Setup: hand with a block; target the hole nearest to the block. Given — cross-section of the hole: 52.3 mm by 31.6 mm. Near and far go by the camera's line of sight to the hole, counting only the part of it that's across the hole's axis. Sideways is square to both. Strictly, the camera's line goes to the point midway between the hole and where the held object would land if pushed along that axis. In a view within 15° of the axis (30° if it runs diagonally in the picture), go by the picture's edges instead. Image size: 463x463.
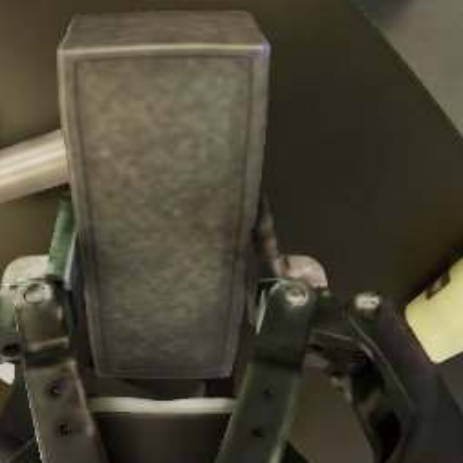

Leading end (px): (163, 350)
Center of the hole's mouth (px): (146, 385)
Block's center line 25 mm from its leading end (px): (163, 307)
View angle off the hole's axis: 44 degrees
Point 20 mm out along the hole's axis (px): (167, 356)
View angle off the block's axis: 38 degrees
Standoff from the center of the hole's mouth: 22.9 mm
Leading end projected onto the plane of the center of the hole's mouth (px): (139, 383)
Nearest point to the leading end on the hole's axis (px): (170, 352)

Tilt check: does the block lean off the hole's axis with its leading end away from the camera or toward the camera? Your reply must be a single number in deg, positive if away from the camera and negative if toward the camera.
16

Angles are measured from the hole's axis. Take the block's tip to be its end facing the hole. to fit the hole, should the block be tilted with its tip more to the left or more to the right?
left

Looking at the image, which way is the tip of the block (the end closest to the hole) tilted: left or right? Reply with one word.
right

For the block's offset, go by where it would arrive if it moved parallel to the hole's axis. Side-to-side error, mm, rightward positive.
-2.8 mm

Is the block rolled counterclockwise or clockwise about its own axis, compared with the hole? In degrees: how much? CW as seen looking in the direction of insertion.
Counterclockwise, 10 degrees

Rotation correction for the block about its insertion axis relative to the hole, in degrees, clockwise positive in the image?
+10
